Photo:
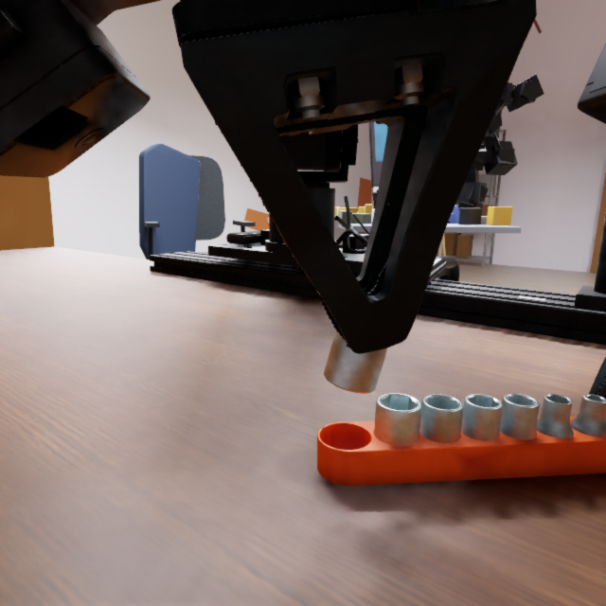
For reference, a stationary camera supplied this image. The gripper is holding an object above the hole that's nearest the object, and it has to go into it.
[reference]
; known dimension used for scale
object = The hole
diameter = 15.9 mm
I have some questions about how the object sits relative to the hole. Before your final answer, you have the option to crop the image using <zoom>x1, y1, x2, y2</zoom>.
<zoom>250, 330, 440, 520</zoom>
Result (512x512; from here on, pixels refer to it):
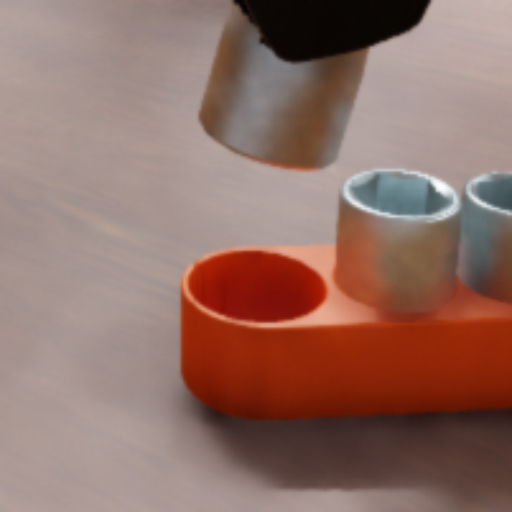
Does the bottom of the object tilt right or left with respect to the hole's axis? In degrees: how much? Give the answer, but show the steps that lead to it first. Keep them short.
Bottom at (266,139)
10 mm back along its center line: (291,54)
If it were straight, that would be at (269,52)
The difference has a component of 21.8 px right
At about 9.29 px/mm, that's 21.8 / 9.29 = 2.3 mm
Its back end leans asin(2.3 / 10) = 13° that way, so its bottom points left
Answer: Left, 13 degrees
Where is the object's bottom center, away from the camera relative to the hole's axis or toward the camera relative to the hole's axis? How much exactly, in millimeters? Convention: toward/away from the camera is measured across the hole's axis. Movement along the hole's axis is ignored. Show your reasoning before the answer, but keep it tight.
Bottom at (266,139), hole at (256,284)
Gap along the axis ≈ 19.3 mm
Pushed straight in, it lands at (260,298)
Its miss has a component of 14.0 px toward the camera
Scale that way ≈ 4.47 px/mm
Offset = 14.0 / 4.47 = 3.1 mm
Answer: Toward, 3.1 mm
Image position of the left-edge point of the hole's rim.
(187,279)
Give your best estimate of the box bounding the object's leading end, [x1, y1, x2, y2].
[197, 108, 336, 172]
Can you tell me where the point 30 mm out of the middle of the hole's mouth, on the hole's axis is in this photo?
(266,36)
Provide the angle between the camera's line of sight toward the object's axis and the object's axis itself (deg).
71 degrees
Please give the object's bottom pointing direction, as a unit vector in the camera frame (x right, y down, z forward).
[-0.25, 0.95, 0.20]
